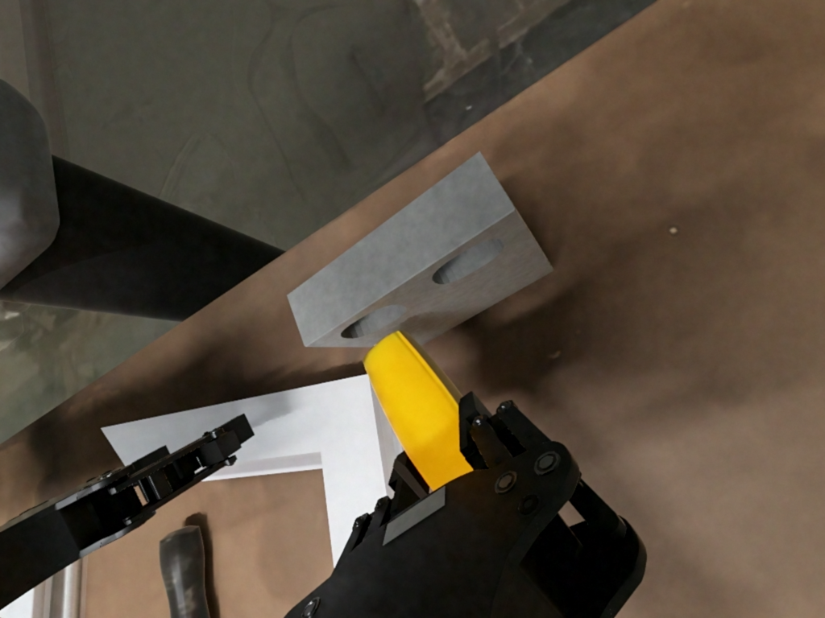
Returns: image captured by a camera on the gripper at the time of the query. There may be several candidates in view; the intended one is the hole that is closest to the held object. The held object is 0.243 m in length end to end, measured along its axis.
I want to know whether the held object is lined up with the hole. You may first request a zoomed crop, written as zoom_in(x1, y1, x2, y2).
zoom_in(300, 270, 580, 550)
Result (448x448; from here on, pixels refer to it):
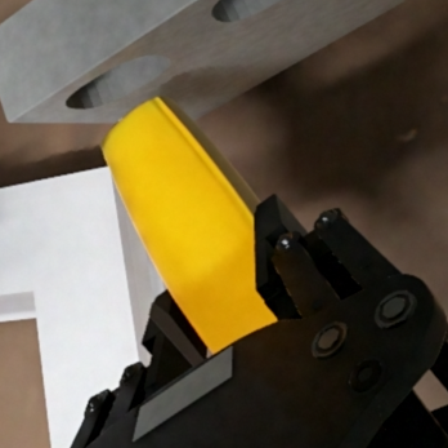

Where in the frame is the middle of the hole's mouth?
(118,83)

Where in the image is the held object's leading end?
(132,116)

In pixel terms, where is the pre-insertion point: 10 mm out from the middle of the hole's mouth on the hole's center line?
(131,114)

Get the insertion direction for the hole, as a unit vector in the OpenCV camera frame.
[-0.40, -0.87, 0.30]

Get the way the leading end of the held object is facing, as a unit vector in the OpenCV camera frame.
[-0.53, -0.74, 0.41]

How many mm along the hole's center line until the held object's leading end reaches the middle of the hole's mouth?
9.4 mm

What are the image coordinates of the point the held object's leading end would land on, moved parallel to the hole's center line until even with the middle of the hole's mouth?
(120,88)

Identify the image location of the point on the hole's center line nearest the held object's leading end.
(130,112)

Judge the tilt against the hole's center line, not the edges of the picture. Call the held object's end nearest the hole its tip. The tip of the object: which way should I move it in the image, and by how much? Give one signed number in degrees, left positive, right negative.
-9°

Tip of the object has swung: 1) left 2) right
1

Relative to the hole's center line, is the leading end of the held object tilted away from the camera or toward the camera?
away

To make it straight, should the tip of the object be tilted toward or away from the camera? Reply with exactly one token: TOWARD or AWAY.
TOWARD

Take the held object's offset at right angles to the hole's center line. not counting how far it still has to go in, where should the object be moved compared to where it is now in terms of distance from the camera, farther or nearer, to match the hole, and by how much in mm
nearer, 5.4 mm

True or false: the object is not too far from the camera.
False

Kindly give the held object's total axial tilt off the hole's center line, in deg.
13 degrees
